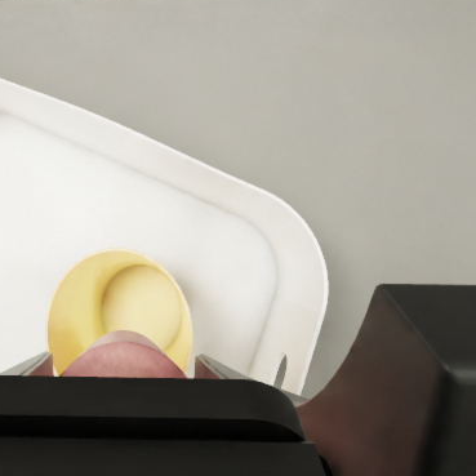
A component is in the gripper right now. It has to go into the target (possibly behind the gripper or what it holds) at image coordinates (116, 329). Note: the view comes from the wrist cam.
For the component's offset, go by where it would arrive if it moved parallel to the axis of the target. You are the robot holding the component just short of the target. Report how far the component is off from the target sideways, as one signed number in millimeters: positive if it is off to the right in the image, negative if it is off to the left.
+8 mm
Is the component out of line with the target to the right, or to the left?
right
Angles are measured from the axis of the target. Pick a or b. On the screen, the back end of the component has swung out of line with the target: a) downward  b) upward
b
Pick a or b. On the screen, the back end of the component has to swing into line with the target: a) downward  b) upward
a
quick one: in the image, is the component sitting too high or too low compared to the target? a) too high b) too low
b
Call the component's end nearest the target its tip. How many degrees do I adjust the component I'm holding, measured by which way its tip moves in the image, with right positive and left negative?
11.5°
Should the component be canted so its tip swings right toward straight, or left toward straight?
Right
